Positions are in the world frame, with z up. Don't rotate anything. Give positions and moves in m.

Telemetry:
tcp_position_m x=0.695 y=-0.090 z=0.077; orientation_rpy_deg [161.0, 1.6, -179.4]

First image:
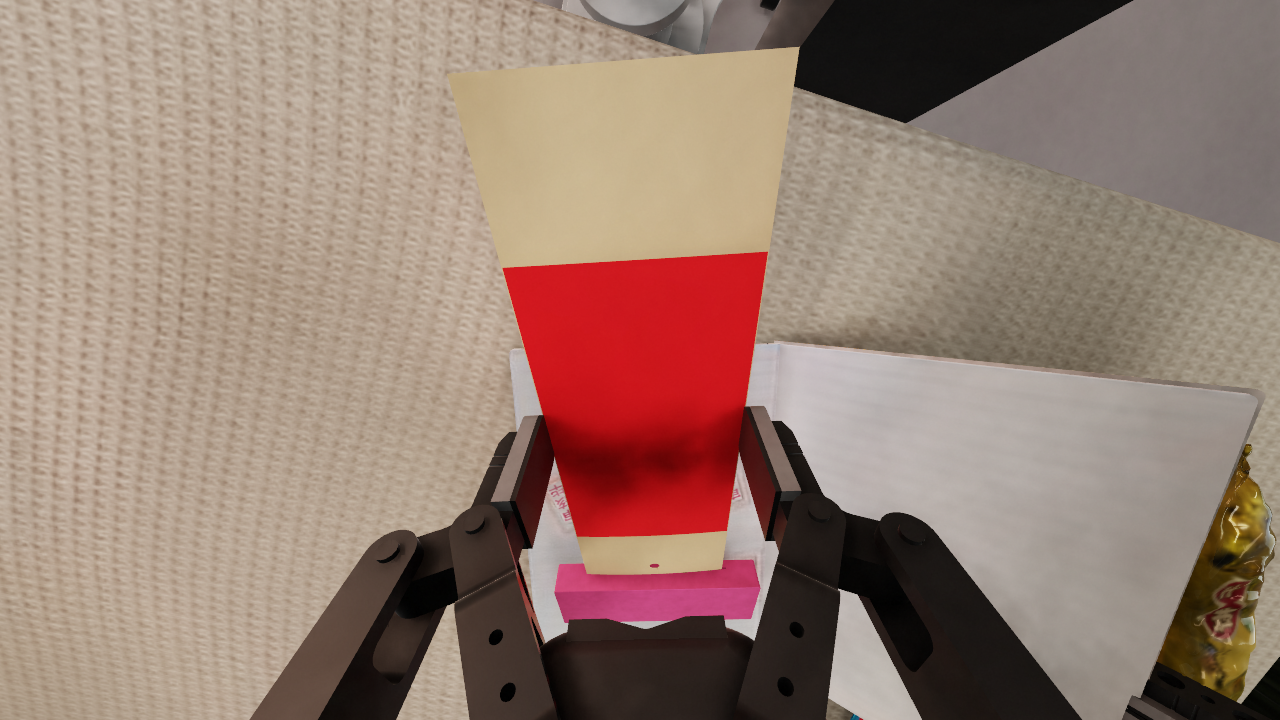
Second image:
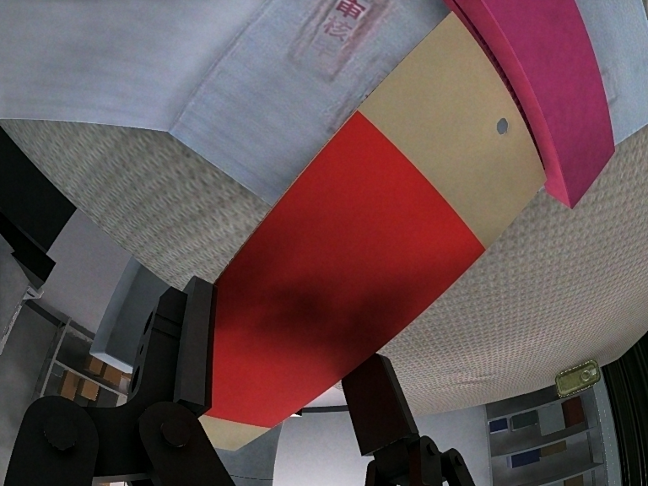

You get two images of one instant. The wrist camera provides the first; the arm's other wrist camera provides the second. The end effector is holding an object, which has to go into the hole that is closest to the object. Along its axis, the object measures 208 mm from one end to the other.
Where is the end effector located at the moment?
x=0.695 y=-0.090 z=0.077
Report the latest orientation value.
[161.0, 1.6, -179.4]
